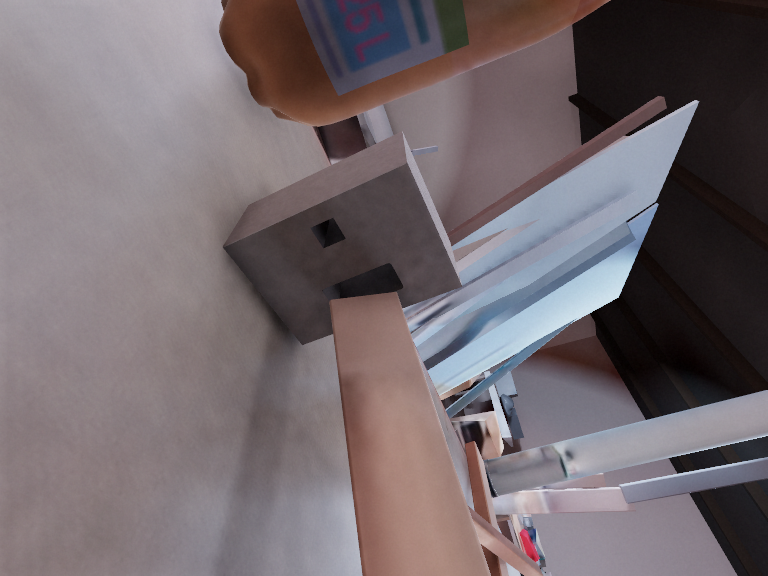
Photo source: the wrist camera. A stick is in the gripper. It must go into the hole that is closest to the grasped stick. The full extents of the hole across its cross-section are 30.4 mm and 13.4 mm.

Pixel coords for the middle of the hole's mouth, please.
[362, 288]
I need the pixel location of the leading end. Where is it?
[364, 305]
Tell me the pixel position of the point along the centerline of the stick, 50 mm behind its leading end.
[387, 410]
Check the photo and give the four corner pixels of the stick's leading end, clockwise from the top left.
[329, 299], [397, 291], [397, 310], [331, 319]
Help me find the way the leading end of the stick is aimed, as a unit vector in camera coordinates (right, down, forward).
[-0.18, -0.60, 0.78]
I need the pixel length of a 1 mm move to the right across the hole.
2.5
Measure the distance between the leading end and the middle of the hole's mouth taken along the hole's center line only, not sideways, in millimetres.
4.3 mm
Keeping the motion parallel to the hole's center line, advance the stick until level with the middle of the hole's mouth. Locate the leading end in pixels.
[364, 298]
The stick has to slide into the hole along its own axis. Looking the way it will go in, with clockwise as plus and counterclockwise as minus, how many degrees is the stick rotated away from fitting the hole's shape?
+24°
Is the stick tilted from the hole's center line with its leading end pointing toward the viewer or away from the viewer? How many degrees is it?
toward, 1 degree
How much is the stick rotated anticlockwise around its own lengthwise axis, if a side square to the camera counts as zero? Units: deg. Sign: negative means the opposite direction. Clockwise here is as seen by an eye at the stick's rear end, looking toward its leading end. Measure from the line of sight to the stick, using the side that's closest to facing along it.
-7
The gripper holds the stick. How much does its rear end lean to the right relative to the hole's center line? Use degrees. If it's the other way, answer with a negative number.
10
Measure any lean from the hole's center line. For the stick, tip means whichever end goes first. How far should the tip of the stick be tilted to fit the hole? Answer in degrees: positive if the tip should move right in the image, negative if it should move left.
+10°
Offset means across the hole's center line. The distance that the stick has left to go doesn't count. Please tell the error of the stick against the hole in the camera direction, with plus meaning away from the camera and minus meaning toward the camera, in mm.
+5.0 mm
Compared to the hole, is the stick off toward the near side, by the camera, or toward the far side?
Toward the far side, 5.0 mm.
